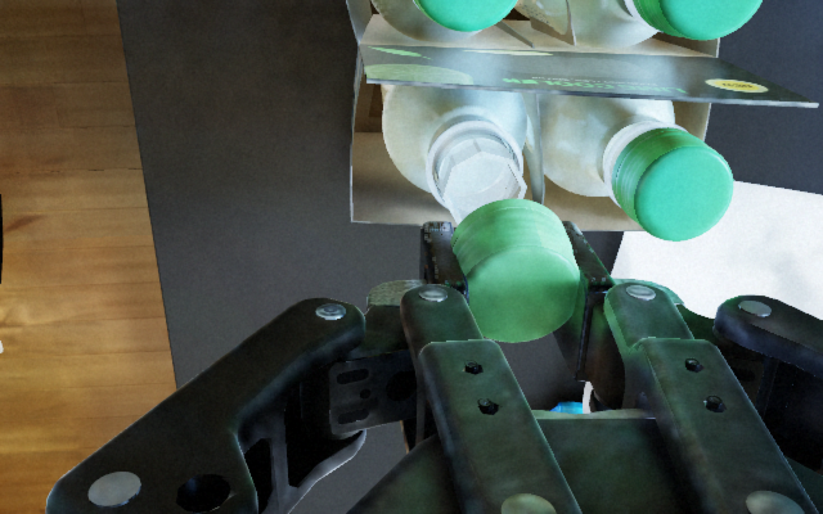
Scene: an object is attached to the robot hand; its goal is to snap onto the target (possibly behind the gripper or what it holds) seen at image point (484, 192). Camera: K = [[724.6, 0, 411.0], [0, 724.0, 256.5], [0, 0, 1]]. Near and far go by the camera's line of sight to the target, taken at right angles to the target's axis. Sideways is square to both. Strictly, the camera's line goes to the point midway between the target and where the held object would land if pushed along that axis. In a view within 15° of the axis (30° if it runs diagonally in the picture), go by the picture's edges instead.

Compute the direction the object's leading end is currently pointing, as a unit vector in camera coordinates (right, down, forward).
[-0.04, -0.58, 0.82]
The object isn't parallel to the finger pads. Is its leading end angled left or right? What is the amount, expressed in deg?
0 degrees
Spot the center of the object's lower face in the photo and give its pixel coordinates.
(507, 249)
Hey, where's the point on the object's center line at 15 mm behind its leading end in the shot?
(518, 291)
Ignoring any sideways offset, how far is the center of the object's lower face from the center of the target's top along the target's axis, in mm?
23 mm
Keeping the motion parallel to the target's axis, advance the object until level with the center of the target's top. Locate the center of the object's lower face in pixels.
(491, 212)
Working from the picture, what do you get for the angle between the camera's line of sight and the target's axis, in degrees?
20 degrees
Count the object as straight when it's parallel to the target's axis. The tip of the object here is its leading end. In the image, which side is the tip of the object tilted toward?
Right
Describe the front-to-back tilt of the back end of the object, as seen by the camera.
Leaning away from the camera
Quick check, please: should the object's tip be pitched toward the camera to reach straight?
No
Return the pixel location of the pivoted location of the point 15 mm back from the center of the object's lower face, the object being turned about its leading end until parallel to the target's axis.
(520, 278)
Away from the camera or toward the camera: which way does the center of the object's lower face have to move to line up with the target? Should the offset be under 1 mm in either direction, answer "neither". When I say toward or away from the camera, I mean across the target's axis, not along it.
toward
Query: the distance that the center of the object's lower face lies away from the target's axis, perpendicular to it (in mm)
6 mm
